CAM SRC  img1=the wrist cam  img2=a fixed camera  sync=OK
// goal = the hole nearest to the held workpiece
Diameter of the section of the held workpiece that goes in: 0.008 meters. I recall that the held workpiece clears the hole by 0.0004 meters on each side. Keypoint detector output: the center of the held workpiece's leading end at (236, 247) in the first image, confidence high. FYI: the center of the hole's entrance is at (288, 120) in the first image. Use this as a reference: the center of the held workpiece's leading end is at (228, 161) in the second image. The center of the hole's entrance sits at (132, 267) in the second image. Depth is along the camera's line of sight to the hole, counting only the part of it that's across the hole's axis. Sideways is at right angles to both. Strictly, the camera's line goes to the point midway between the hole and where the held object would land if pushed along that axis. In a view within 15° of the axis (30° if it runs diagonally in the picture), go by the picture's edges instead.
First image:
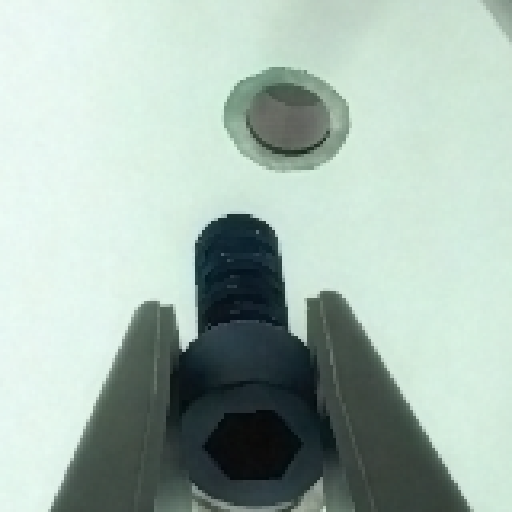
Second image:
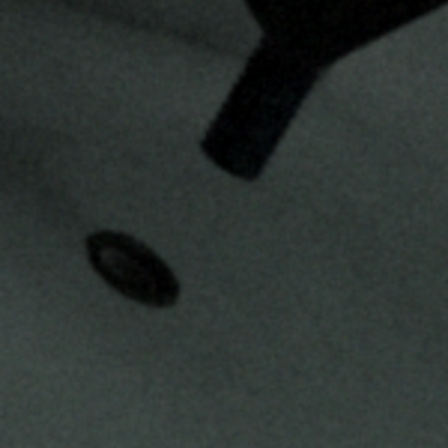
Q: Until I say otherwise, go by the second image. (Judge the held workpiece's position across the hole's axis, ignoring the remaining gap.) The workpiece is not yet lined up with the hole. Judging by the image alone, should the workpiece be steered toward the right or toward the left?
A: Toward the left
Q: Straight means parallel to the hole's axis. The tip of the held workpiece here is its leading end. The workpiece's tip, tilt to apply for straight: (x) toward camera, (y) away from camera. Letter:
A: y
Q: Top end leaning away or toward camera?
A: away
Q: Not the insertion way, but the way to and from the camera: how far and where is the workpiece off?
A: 3 mm too close to the camera
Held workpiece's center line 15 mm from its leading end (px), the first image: (244, 343)
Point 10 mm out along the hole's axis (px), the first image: (278, 172)
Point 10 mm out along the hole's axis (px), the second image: (175, 205)
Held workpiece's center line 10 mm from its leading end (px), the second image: (270, 90)
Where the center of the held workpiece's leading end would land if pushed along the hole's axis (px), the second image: (140, 287)
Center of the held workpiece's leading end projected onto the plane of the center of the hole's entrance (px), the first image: (260, 134)
